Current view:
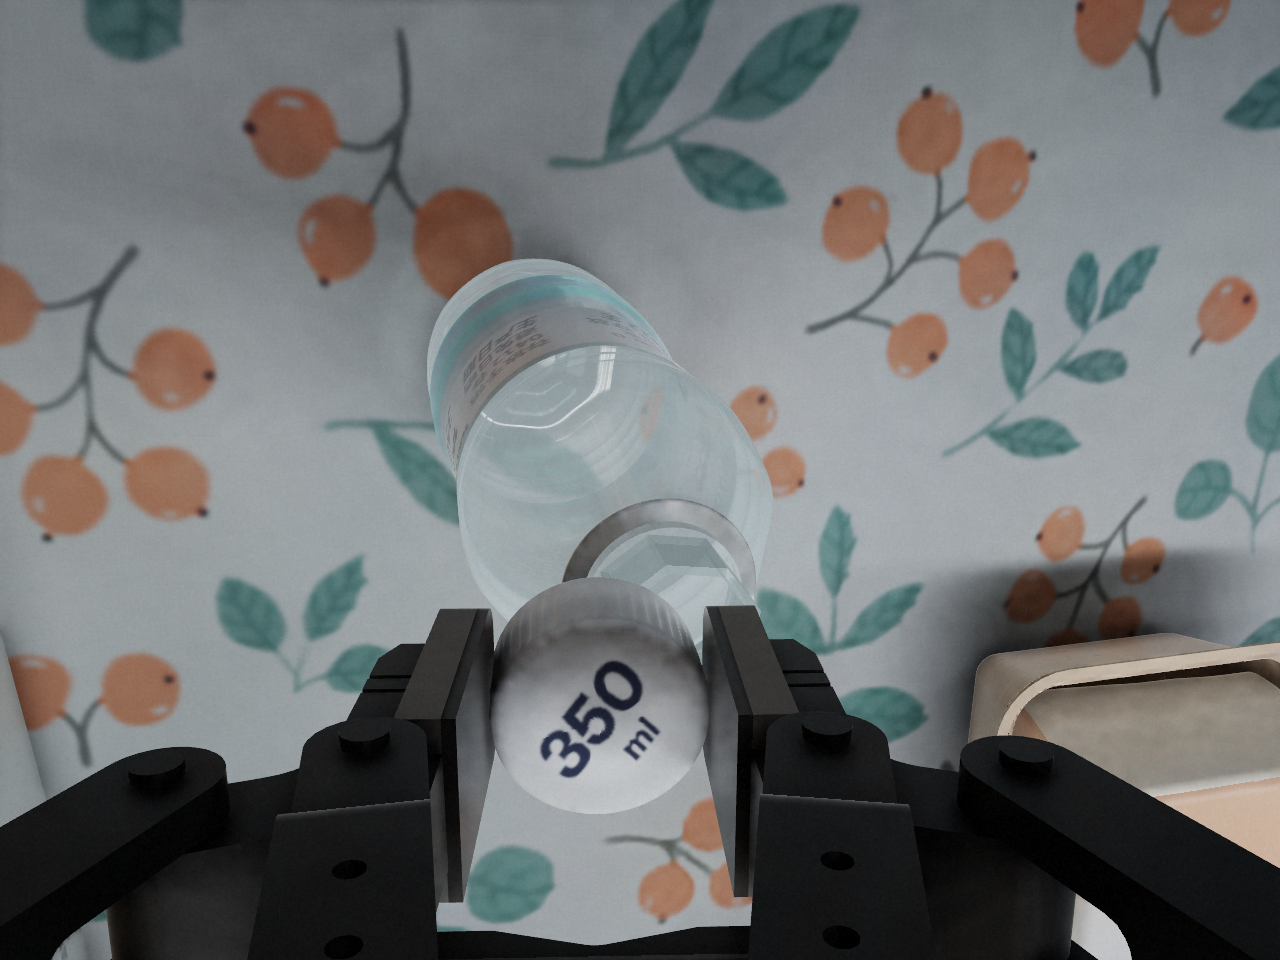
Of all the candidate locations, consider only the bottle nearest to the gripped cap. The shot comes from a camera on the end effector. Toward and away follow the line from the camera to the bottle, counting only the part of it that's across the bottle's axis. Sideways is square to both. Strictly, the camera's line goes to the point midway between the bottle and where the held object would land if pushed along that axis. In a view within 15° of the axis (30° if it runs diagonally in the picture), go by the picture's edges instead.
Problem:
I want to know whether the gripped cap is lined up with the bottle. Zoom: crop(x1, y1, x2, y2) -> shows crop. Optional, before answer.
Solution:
crop(330, 440, 840, 950)
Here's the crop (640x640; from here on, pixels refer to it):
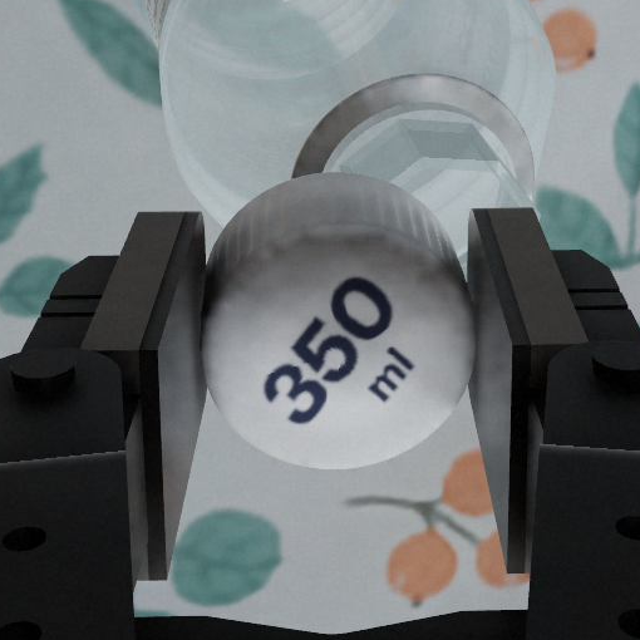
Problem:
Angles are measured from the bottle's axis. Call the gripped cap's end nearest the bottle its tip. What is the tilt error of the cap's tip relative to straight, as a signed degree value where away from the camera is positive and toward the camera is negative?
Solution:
+6°
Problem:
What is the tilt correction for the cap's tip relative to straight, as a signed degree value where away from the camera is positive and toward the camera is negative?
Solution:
-6°
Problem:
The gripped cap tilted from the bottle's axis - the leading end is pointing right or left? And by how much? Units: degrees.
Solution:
Right, 5 degrees
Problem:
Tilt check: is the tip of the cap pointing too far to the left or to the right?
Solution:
right
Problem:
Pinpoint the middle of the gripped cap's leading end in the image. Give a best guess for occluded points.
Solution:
x=332, y=290
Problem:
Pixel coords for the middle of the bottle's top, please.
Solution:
x=443, y=246
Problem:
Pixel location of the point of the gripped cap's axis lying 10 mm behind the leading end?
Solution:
x=338, y=333
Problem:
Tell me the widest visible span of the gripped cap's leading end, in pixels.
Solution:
259 px
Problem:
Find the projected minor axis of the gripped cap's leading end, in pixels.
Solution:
231 px
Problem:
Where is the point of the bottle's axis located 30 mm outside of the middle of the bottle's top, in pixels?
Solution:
x=521, y=390
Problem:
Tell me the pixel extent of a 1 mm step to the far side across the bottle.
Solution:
7.2
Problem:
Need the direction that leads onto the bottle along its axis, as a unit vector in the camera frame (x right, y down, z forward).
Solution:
[-0.22, -0.35, 0.91]
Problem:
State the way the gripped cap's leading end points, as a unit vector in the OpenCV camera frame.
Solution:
[-0.10, -0.30, 0.95]
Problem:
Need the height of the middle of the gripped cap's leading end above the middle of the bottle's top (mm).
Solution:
4.0 mm
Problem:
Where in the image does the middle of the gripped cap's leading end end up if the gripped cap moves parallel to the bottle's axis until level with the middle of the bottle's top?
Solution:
x=326, y=273
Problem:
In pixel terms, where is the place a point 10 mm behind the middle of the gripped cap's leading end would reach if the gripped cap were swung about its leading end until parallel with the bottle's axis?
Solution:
x=350, y=337
